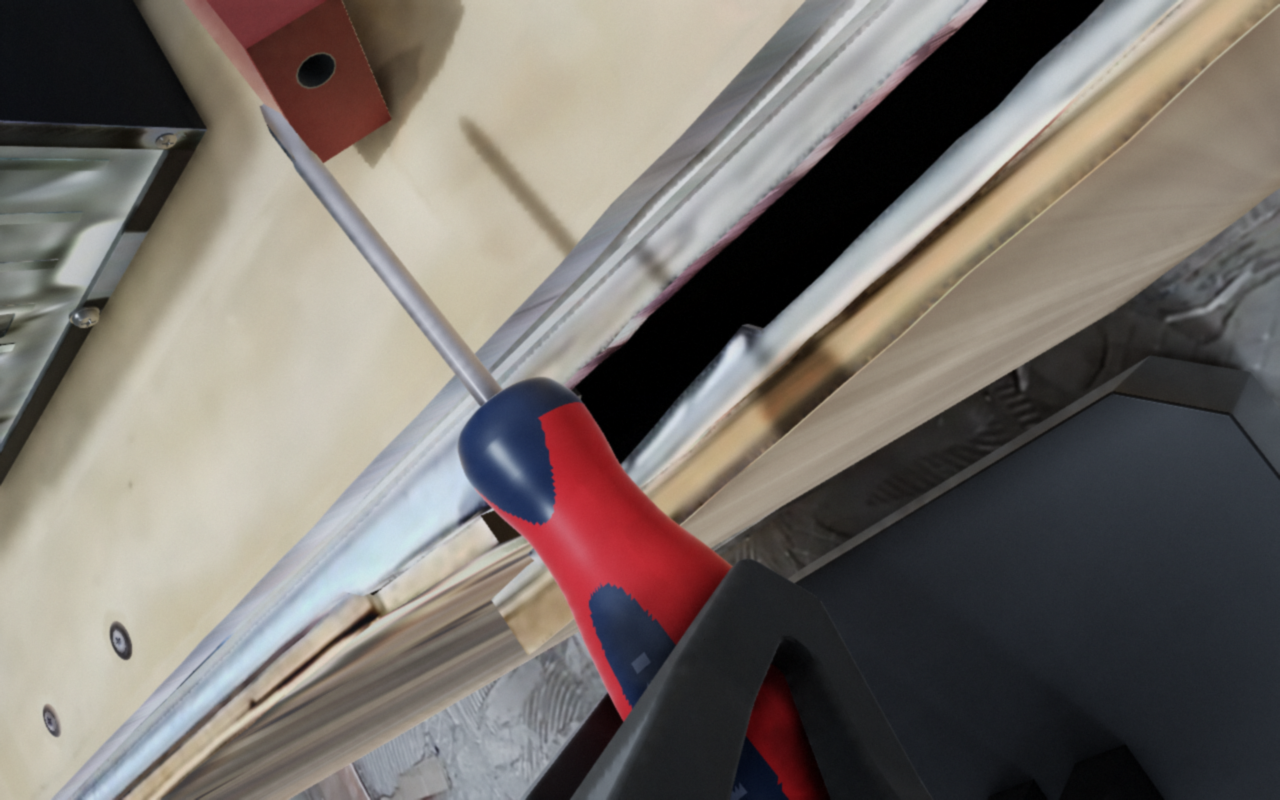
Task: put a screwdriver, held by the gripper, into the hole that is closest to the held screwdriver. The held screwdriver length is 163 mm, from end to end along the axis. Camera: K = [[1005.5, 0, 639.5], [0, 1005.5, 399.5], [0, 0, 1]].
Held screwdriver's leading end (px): (261, 106)
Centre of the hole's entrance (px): (316, 70)
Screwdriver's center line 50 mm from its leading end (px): (420, 306)
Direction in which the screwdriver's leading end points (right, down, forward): [-0.62, -0.74, 0.25]
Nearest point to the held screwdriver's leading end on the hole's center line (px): (343, 103)
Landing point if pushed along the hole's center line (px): (234, 71)

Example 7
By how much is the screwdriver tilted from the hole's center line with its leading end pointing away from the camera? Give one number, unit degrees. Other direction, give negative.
-1

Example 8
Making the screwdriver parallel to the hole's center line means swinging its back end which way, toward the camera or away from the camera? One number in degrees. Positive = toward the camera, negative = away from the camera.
1

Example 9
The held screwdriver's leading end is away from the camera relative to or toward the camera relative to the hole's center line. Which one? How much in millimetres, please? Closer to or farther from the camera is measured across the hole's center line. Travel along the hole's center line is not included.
Toward, 12 mm
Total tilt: 1°
